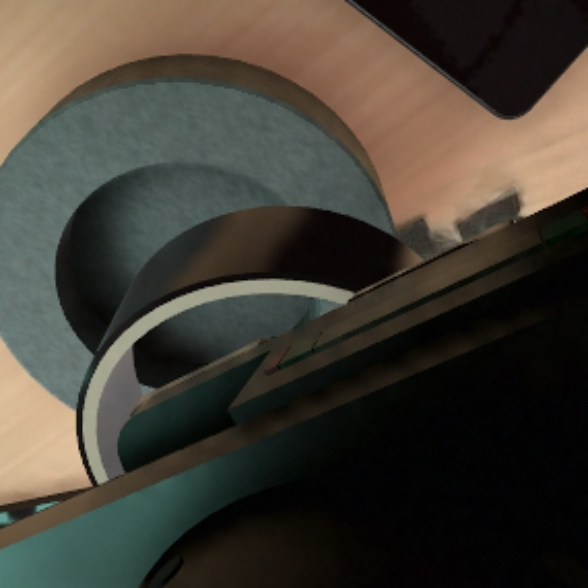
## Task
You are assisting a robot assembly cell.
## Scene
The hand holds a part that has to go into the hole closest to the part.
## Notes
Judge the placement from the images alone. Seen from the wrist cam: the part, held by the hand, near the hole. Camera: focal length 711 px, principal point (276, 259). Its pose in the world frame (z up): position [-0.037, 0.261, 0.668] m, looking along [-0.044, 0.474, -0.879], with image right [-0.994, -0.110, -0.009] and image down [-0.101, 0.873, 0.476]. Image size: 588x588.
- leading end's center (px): (288, 366)
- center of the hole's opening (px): (190, 288)
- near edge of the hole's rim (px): (200, 162)
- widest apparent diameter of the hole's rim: 271 px
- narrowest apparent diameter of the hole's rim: 230 px
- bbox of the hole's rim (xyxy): [54, 162, 323, 394]
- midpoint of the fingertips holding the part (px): (454, 345)
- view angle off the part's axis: 36°
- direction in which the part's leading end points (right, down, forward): [0.07, -0.47, 0.88]
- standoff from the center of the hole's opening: 55.2 mm
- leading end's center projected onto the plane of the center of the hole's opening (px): (287, 258)
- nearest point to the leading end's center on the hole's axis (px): (164, 401)

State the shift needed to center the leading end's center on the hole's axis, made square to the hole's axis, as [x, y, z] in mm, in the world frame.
[29.5, 14.5, 0.0]

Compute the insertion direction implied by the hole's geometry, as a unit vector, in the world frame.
[0.00, 0.00, -1.00]

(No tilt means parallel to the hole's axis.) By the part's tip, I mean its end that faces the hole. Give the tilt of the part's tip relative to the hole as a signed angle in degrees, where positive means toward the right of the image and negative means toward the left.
+4°

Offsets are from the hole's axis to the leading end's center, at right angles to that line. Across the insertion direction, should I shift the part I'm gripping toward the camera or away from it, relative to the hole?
I should shift it away from the camera.

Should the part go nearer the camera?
No

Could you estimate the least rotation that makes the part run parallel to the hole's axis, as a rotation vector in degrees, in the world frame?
[0, -4, 0]

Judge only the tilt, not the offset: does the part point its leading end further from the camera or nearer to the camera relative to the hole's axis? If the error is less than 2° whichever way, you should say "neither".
neither

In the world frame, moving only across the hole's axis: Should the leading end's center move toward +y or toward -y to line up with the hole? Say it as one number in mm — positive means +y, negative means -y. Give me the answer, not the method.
14.5
